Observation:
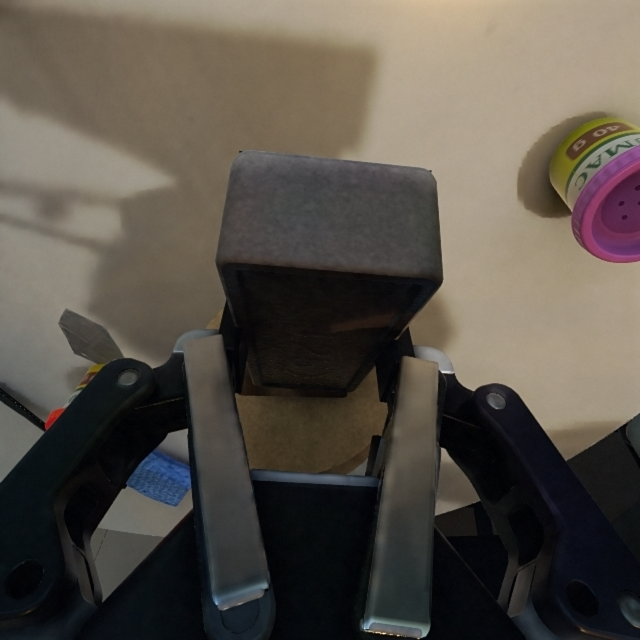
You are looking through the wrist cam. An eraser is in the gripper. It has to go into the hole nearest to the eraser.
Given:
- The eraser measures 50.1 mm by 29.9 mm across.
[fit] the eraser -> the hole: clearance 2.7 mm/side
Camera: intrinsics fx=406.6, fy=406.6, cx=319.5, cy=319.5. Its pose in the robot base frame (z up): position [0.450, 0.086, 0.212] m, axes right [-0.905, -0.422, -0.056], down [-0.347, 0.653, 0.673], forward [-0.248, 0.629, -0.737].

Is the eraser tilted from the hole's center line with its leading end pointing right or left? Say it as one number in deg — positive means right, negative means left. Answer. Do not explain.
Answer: -6
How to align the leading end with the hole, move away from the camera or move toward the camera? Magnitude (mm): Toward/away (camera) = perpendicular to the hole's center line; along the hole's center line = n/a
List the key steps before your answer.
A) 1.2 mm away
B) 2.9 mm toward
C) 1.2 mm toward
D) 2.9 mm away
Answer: Leading end at (305, 361), hole at (294, 363)
Gap along the axis ≈ 5.4 mm
Pushed straight in, it lands at (306, 365)
Its miss has a component of 5.2 px toward the camera
Scale that way ≈ 1.79 px/mm
Offset = 5.2 / 1.79 = 2.9 mm
Answer: D
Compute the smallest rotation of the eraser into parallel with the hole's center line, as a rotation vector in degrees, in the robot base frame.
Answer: [4, 6, 8]
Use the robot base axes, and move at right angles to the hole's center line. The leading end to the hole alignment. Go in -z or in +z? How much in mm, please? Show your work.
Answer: Move right ≈ -6.0 mm, along [-0.80, -0.53, -0.29]
Move away from the camera ≈ 2.9 mm, along [0.42, -0.14, -0.90]
z: -6.0 × -0.29 + 2.9 × -0.9 = -0.9 mm
Answer: -z, 0.9 mm
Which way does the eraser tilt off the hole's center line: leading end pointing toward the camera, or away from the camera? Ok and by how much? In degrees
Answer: away, 9°
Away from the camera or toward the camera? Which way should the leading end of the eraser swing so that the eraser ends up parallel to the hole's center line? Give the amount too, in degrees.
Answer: toward, 9°
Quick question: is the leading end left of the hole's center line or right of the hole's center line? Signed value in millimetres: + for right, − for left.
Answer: 6.0
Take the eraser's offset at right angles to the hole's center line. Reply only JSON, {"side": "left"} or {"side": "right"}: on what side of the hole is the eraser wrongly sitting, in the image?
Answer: {"side": "right"}
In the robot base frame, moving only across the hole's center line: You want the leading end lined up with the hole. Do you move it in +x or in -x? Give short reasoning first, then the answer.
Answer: Move right ≈ -6.0 mm, along [-0.80, -0.53, -0.29]
Move away from the camera ≈ 2.9 mm, along [0.42, -0.14, -0.90]
x: -6.0 × -0.8 + 2.9 × 0.42 = 6.0 mm
Answer: +x
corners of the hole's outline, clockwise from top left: (245, 332), (348, 333), (347, 398), (236, 395)
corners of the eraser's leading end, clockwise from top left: (262, 330), (352, 337), (350, 393), (256, 387)
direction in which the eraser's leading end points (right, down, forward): [-0.09, 0.36, 0.93]
